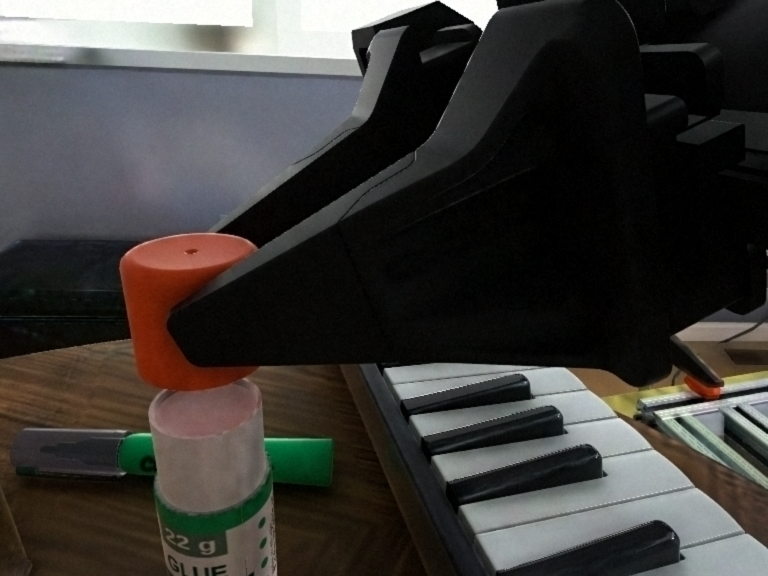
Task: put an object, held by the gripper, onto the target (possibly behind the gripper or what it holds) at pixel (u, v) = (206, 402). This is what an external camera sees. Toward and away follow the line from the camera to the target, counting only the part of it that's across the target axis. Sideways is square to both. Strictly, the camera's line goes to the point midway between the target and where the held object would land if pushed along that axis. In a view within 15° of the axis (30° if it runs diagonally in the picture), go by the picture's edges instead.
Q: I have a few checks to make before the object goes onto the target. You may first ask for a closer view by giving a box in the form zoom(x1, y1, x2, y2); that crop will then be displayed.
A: zoom(20, 190, 340, 510)
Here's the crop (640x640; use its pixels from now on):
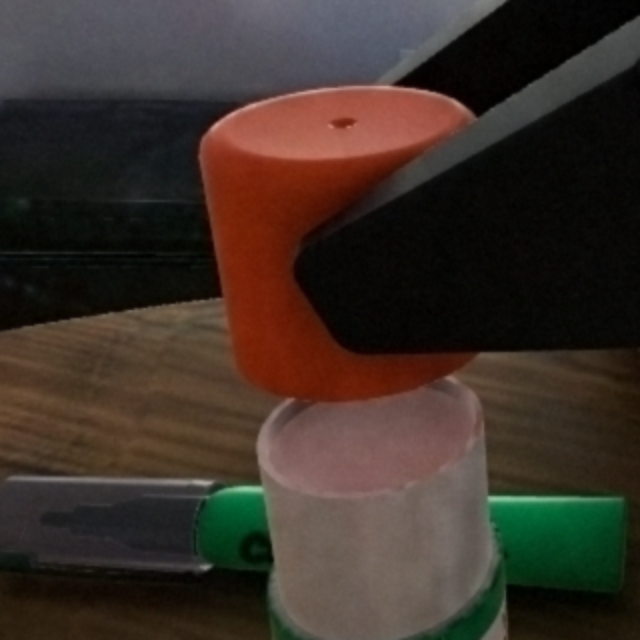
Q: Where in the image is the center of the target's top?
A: (373, 425)
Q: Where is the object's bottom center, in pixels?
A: (369, 333)
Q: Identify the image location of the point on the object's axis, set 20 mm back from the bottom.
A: (346, 153)
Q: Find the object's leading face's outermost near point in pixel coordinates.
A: (377, 400)
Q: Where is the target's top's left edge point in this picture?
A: (255, 445)
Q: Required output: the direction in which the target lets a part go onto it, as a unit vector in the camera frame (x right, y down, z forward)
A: [-0.05, 0.91, 0.41]
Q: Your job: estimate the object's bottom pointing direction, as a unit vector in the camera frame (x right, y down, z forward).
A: [-0.02, 0.92, 0.39]
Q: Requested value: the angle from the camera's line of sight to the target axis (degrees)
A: 54°
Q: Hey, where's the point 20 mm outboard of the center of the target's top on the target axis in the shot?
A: (355, 259)
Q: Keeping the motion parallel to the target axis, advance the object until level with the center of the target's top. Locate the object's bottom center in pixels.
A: (378, 414)
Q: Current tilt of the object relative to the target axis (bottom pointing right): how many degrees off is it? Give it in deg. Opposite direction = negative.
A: 1
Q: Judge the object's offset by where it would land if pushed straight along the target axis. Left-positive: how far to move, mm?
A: 0.6 mm
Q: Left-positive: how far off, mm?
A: -0.6 mm
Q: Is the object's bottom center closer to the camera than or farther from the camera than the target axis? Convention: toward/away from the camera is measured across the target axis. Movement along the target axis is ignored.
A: Farther
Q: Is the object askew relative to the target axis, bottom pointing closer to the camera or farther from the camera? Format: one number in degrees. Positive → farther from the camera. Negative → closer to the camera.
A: -2
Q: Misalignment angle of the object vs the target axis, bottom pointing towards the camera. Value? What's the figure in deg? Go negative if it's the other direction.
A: 2
